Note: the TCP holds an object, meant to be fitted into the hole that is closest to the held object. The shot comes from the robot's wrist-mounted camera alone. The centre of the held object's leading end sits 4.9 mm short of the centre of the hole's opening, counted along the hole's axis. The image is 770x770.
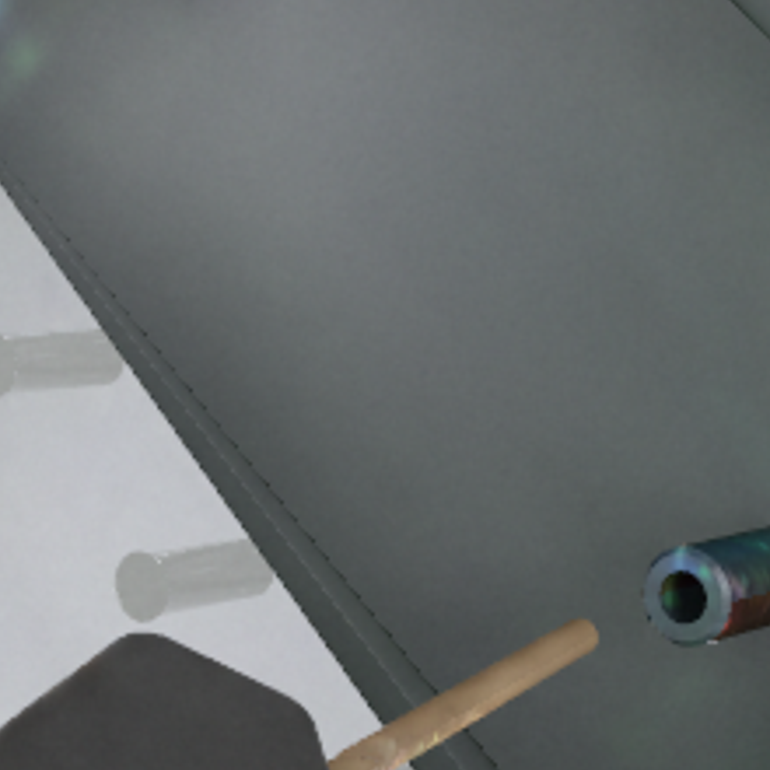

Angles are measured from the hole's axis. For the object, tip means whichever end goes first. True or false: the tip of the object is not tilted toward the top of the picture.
False

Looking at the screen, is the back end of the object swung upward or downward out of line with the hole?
downward

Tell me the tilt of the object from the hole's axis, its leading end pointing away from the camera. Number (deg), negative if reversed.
6

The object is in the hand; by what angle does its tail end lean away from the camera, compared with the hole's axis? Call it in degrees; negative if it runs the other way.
-6

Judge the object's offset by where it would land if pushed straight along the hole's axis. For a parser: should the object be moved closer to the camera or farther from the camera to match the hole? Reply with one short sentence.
It should be moved closer to the camera.

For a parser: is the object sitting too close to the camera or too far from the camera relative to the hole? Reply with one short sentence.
It is too far from the camera.
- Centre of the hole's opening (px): [683, 597]
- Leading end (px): [582, 634]
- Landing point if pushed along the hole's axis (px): [621, 624]
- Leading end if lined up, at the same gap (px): [645, 607]
